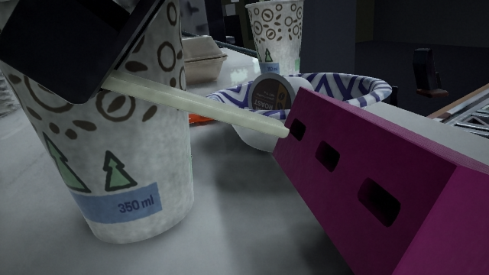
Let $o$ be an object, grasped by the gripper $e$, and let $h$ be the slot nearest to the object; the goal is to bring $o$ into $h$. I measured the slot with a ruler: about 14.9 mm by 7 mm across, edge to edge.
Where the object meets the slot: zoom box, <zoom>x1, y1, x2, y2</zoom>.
<zoom>130, 0, 370, 240</zoom>
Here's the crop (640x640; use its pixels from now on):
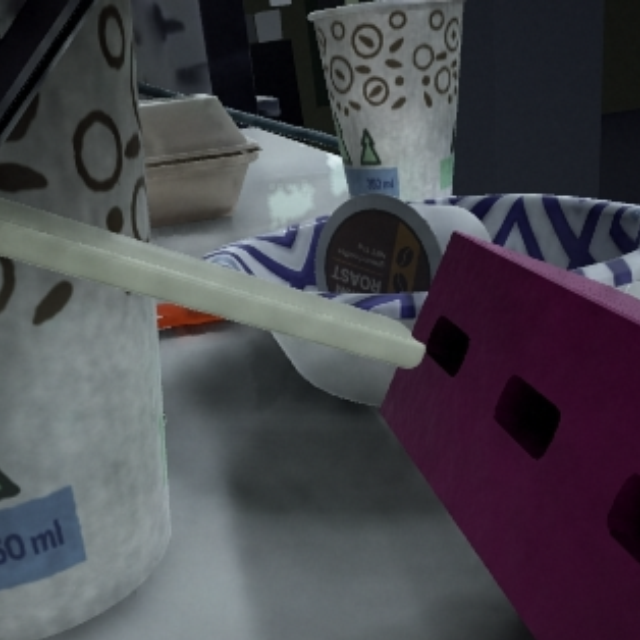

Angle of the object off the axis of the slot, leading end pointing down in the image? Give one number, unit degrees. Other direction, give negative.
-0.6

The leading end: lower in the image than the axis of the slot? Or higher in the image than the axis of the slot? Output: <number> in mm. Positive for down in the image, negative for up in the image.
-4.1

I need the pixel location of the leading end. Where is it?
x=413, y=347

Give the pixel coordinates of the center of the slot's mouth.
x=525, y=414

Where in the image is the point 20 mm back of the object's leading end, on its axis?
x=260, y=301

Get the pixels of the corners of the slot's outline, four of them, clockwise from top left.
x=511, y=370, x=565, y=413, x=540, y=465, x=490, y=416

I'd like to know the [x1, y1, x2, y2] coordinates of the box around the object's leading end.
[399, 325, 430, 370]

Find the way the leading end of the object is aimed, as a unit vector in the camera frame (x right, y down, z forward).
[0.93, 0.26, 0.28]

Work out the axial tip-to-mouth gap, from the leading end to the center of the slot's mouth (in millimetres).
17.2

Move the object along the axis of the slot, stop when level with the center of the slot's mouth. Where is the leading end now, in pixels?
x=531, y=383
